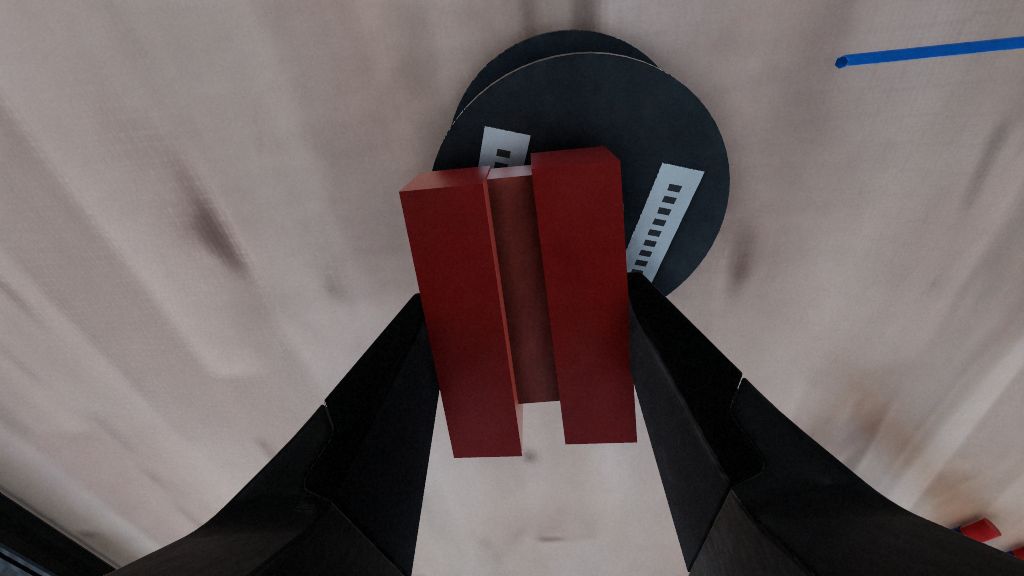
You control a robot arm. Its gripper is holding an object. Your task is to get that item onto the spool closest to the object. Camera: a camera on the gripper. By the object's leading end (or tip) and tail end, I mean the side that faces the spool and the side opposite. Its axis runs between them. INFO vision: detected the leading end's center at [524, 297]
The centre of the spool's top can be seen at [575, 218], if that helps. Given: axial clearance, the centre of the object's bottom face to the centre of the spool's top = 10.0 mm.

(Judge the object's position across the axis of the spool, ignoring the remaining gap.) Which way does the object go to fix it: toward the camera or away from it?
Toward the camera, 14.8 mm.

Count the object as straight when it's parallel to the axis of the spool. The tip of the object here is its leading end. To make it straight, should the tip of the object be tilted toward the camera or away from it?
The tip should be tilted 11° toward the camera.

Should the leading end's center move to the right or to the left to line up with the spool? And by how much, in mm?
right, 14.3 mm

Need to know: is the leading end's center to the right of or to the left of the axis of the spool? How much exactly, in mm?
left, 14.3 mm

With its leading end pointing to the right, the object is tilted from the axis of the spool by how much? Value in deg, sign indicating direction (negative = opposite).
-1
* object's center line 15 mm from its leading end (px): [523, 328]
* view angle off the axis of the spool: 28°
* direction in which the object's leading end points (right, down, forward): [0.03, -0.43, 0.90]
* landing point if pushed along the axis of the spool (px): [523, 273]
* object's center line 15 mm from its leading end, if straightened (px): [524, 339]
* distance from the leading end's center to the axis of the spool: 20.6 mm
